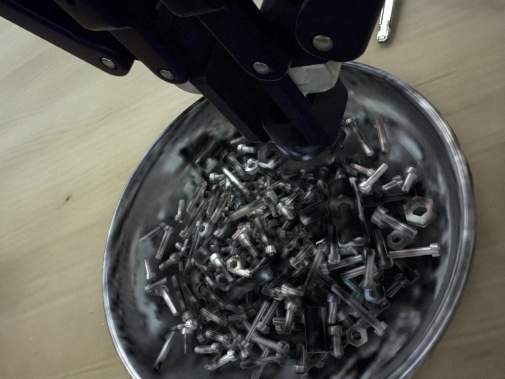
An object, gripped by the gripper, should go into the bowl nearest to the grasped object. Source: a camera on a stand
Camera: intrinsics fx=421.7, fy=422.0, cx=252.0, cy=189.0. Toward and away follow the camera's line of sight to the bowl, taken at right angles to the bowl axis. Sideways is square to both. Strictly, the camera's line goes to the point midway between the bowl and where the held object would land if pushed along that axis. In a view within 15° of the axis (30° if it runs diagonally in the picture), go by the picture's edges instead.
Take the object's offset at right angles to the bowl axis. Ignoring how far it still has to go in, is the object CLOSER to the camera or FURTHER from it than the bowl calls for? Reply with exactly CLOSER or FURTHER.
FURTHER

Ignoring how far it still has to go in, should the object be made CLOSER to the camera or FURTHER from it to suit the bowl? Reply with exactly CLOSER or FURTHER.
CLOSER

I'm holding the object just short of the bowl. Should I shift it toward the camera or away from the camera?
I should shift it toward the camera.

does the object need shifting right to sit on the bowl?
no

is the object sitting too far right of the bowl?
yes

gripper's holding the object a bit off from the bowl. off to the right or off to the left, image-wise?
to the right

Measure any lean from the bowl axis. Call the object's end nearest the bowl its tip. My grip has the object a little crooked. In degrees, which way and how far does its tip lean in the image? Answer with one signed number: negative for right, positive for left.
3°

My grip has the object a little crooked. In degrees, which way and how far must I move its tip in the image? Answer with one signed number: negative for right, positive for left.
-3°

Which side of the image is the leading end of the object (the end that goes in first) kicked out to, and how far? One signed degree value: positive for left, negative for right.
3°
